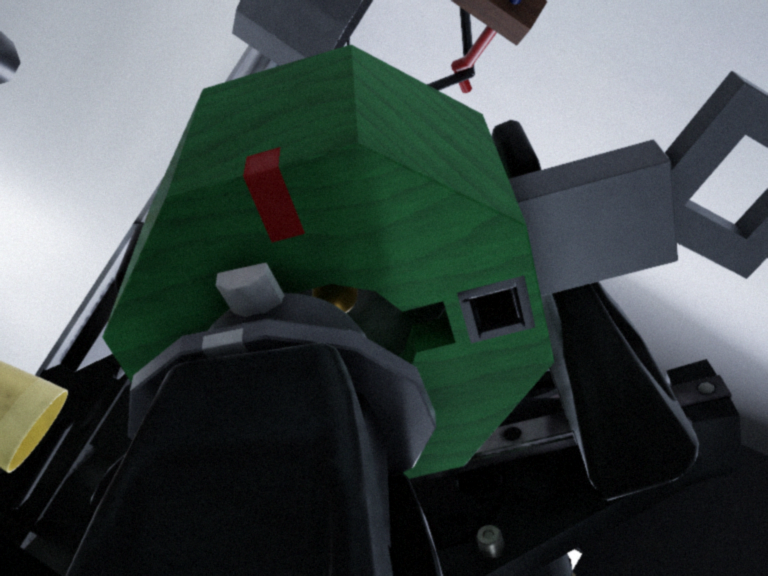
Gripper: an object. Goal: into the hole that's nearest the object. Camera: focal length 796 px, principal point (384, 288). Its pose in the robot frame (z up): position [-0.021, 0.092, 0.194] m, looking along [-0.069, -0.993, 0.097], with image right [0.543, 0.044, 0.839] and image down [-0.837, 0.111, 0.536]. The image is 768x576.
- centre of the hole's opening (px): (336, 351)
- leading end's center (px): (288, 339)
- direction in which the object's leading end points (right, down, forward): [-0.03, -0.74, 0.67]
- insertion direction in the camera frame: [-0.05, -0.58, 0.81]
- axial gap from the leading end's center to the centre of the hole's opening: 4.8 mm
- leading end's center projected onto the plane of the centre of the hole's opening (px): (289, 319)
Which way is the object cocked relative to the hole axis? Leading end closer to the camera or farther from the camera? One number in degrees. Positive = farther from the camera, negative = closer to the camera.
-12
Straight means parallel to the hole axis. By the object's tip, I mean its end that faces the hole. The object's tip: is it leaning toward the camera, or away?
toward
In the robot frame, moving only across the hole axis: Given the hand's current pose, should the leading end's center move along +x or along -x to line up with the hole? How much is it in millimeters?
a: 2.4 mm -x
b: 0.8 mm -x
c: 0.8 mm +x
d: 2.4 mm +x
b
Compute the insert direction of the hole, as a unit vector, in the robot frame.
[0.40, -0.87, -0.28]
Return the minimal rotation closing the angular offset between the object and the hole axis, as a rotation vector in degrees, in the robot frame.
[-6, 1, -11]
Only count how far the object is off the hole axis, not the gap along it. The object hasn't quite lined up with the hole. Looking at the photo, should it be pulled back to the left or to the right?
It should be pulled back to the right.
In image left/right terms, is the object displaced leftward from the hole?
Yes
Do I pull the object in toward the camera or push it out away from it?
Push it out away from the camera, 6.0 mm.
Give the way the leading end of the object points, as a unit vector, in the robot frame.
[0.56, -0.75, -0.36]
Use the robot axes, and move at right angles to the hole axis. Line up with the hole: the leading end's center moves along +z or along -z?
+z
